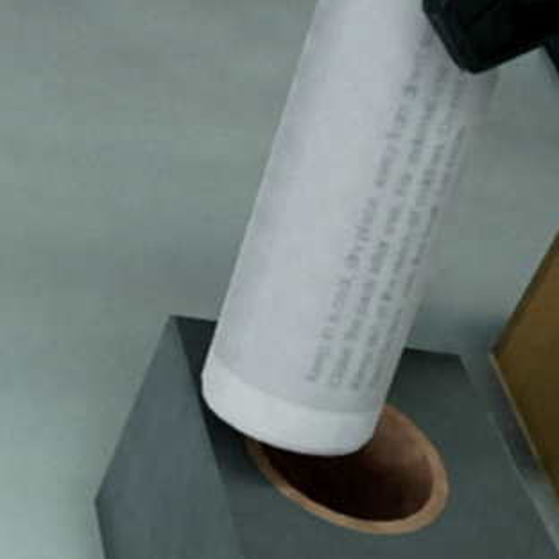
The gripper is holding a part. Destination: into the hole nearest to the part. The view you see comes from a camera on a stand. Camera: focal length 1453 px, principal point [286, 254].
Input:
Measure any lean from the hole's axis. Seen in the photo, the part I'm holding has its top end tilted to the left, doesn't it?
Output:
Yes
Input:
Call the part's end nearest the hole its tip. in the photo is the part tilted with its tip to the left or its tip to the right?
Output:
right
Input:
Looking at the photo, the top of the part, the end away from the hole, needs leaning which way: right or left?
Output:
right
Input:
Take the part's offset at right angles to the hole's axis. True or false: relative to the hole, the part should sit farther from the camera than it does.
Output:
True
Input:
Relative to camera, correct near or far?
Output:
Far
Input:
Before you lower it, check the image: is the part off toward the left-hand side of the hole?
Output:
Yes
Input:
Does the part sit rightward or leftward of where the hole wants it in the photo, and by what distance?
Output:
Leftward, 11.0 mm
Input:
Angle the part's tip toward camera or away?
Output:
away
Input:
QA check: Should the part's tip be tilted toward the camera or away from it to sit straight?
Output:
The tip should be tilted 13° away from the camera.
